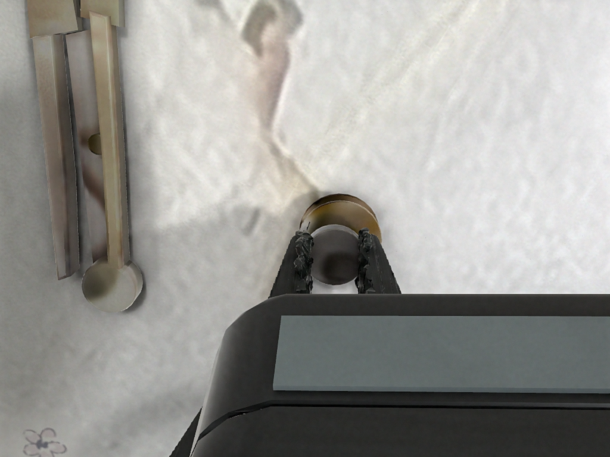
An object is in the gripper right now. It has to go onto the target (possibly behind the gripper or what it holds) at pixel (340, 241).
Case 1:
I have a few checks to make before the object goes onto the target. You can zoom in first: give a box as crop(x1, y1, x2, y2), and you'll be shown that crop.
crop(210, 180, 400, 370)
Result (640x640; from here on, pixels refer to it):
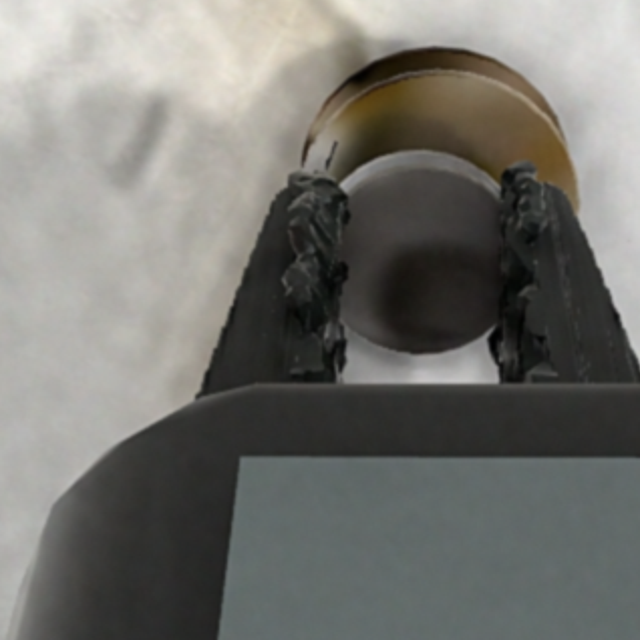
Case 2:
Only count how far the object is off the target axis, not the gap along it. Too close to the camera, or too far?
Too far.
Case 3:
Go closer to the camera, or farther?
Closer.
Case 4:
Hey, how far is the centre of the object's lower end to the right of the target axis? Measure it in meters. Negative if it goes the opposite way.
-0.002
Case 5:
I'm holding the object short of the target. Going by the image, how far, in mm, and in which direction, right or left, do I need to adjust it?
2 mm, right
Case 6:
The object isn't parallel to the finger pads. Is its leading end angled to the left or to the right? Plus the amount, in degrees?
0°
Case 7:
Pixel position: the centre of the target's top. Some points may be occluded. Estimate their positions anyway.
[438, 207]
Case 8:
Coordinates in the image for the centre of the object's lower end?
[418, 243]
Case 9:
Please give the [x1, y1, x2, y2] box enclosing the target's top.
[298, 73, 579, 335]
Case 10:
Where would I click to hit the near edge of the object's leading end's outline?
[410, 148]
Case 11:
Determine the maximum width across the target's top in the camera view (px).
283
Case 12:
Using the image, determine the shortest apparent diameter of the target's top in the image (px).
262
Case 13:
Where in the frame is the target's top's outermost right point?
[581, 195]
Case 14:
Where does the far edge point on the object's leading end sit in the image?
[426, 334]
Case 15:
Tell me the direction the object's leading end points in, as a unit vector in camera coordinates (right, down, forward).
[0.04, -0.35, 0.94]
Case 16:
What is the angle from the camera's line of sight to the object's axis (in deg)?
23
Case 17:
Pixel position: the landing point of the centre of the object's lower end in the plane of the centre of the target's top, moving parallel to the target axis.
[418, 237]
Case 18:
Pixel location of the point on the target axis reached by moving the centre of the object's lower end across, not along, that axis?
[438, 213]
